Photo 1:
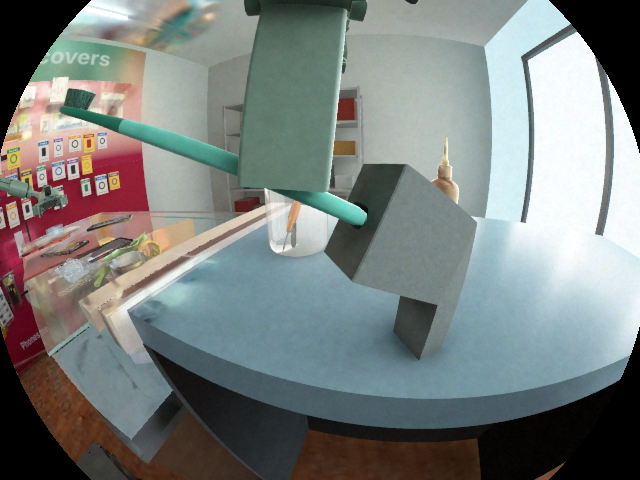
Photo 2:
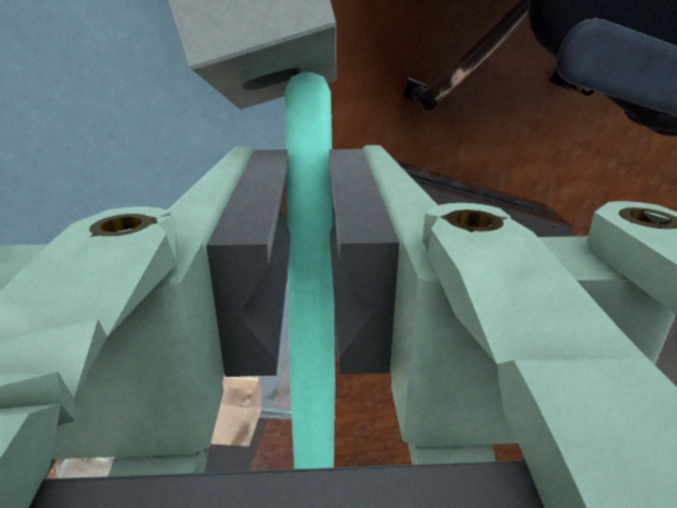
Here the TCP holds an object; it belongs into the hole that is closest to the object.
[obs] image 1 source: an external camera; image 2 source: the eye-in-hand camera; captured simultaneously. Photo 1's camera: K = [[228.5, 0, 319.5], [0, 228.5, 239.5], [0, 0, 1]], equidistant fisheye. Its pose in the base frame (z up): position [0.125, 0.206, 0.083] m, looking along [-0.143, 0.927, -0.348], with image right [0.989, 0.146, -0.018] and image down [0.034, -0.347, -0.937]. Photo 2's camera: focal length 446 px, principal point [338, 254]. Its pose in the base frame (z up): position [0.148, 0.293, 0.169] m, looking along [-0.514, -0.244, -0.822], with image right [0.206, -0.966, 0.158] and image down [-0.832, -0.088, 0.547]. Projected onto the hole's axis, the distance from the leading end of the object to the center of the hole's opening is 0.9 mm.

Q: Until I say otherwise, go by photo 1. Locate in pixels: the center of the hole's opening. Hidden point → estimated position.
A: [356, 215]
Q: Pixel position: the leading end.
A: [364, 219]
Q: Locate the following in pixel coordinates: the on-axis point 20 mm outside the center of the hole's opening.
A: [306, 193]
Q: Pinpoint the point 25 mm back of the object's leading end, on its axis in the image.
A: [293, 188]
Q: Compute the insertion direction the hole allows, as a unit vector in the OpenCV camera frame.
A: [0.86, 0.32, 0.40]
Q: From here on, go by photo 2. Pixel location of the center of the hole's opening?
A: [271, 79]
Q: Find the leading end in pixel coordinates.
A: [307, 73]
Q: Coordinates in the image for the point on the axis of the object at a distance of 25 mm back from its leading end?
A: [309, 185]
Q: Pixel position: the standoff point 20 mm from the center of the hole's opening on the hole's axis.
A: [297, 166]
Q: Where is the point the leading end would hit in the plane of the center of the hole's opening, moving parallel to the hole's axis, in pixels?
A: [306, 69]
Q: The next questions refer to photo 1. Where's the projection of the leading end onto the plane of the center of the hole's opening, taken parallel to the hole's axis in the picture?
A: [367, 220]
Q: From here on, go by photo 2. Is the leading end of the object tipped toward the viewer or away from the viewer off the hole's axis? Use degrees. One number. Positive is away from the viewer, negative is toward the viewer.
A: -0.7
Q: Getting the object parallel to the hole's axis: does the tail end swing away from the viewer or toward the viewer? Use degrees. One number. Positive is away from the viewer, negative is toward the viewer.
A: -0.7
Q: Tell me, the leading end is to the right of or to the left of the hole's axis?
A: right
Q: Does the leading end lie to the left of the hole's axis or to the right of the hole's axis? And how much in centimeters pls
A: 0.82 cm right
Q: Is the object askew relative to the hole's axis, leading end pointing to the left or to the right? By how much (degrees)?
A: 15.8° right
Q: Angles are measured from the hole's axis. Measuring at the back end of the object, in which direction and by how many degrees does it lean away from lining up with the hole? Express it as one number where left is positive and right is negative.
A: +15.8°
